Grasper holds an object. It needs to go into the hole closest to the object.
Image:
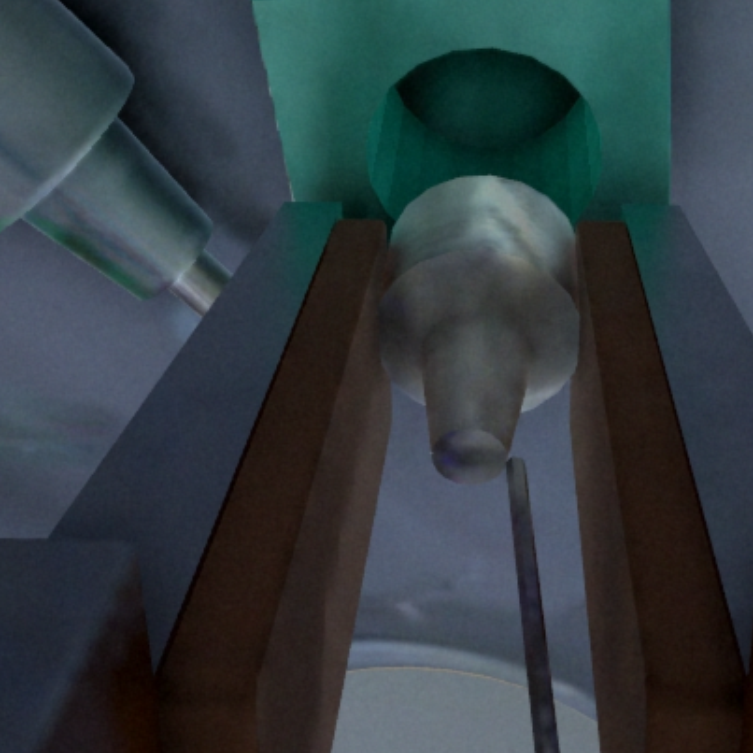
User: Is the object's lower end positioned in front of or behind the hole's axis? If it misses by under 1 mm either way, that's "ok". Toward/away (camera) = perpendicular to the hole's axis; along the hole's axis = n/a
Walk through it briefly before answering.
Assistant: Leading end at (483, 260), hole at (484, 159)
Gap along the axis ≈ 5.8 mm
Pushed straight in, it lands at (485, 215)
Its miss has a component of 55.9 px away from the viewer
Scale that way ≈ 12.51 px/mm
Offset = 55.9 / 12.51 = 4.5 mm
So: behind
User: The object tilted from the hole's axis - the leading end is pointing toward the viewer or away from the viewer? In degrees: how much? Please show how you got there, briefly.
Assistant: Leading end at (483, 260)
30 mm back along its center line: (458, 599)
If it were straight, that would be at (469, 602)
The difference has a component of 2.1 px toward the viewer
At about 14.08 px/mm, that's 2.1 / 14.08 = 0.1 mm
Its tail end leans asin(0.1 / 30) = 0° that way
So: 0°
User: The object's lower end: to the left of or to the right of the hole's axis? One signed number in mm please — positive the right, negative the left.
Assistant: 0.3
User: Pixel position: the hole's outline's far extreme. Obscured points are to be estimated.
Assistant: (480, 258)
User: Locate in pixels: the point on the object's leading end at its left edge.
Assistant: (387, 254)
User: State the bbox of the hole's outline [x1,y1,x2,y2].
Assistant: [366, 48, 602, 258]
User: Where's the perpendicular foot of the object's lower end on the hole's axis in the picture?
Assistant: (482, 202)
